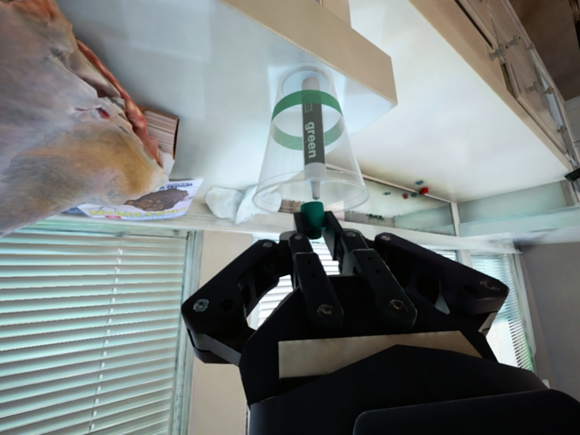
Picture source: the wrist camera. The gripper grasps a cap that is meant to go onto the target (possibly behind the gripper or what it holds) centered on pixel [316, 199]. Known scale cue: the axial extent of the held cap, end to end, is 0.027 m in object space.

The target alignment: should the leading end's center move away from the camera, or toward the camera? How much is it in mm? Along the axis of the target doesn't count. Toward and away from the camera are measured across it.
Unclear from this view: probably between 4 mm toward and 7 mm away. A closer look or another angle would help.
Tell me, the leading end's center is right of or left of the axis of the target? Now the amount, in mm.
4 mm left
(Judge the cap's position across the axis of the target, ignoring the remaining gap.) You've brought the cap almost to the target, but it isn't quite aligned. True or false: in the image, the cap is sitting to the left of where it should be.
True
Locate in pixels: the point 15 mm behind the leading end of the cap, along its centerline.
(313, 223)
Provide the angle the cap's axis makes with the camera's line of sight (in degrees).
70
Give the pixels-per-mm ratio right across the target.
1.3
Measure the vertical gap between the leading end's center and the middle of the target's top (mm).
3
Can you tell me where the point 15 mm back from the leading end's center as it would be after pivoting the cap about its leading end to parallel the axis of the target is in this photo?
(312, 223)
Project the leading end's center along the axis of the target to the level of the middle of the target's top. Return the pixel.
(311, 201)
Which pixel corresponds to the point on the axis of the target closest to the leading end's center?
(316, 203)
